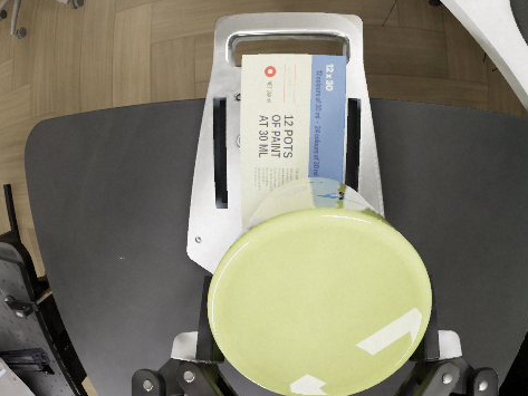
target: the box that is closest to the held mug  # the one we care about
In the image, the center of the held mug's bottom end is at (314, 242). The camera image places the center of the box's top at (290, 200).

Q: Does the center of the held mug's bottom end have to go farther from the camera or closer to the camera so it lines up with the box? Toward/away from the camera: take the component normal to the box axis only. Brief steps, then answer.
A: Leading end at (314, 242), box at (290, 200)
Gap along the axis ≈ 21.9 mm
Pushed straight on, it lands at (313, 231)
Its miss has a component of 29.9 px farther from the camera
Scale that way ≈ 1.34 px/mm
Offset = 29.9 / 1.34 = 22.3 mm
Final answer: Closer
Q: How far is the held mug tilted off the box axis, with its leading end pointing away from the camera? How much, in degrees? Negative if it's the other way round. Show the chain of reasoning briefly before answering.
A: If it were straight, the held mug would be seen about 22° from end-on
It's seen about 18° from end-on
Its rear end leans 22 - 18 = 4° closer to the camera, so its leading end points farther from the camera
Final answer: 4
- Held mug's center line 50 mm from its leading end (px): (317, 273)
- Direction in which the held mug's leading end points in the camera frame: [0.01, -0.17, 0.99]
